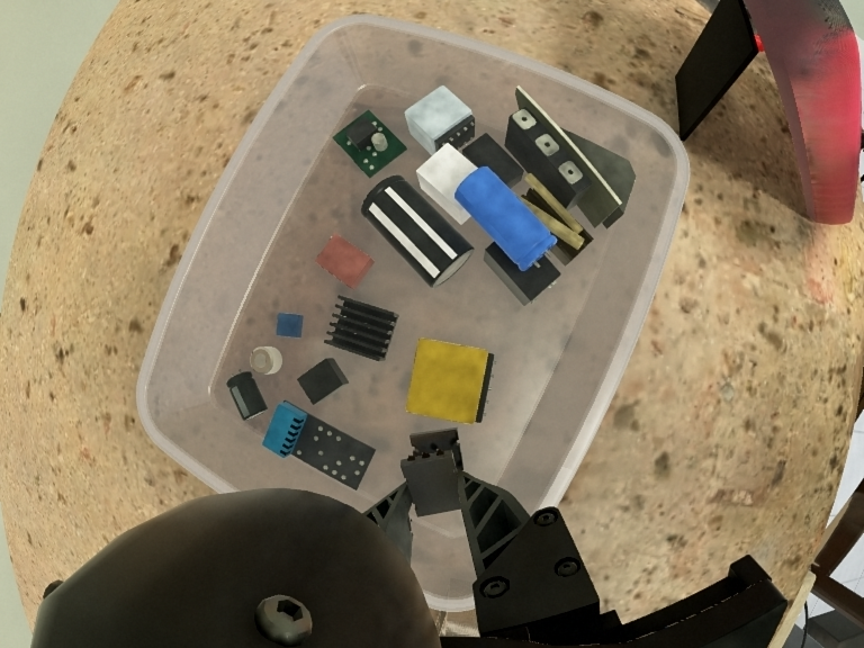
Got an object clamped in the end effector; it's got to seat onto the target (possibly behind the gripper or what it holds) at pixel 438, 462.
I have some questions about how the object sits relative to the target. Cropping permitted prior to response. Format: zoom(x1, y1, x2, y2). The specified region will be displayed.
zoom(370, 390, 540, 560)
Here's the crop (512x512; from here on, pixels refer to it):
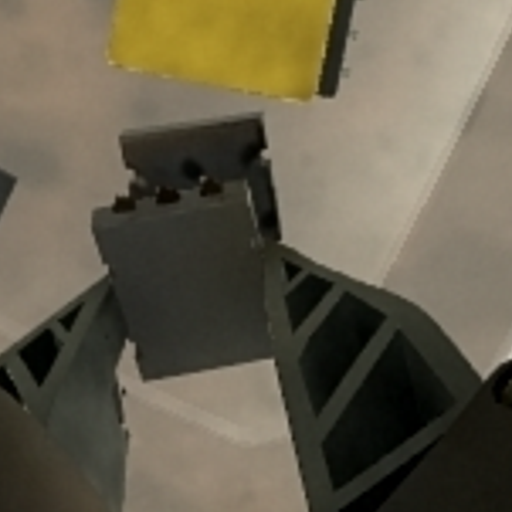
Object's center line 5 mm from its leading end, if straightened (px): (189,286)

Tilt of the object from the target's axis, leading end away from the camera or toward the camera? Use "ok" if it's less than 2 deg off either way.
Toward

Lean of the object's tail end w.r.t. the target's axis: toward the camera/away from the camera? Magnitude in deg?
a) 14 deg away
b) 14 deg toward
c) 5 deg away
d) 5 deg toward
a
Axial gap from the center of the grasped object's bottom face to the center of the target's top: 9 mm

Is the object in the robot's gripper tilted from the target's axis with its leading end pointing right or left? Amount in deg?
Left, 8 deg

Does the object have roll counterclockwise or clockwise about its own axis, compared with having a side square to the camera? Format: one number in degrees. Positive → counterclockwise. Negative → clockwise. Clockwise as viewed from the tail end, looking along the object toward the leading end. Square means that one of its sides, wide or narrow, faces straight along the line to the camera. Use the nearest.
13

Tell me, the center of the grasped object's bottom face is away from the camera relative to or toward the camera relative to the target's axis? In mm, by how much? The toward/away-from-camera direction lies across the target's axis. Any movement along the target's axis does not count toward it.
Away, 5 mm
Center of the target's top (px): (205,217)

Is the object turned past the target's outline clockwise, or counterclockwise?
counterclockwise

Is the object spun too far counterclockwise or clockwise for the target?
Counterclockwise
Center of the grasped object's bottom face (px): (192,273)

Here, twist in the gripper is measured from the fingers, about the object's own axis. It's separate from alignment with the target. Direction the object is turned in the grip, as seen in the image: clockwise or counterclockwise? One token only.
clockwise

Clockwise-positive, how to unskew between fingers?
-2°
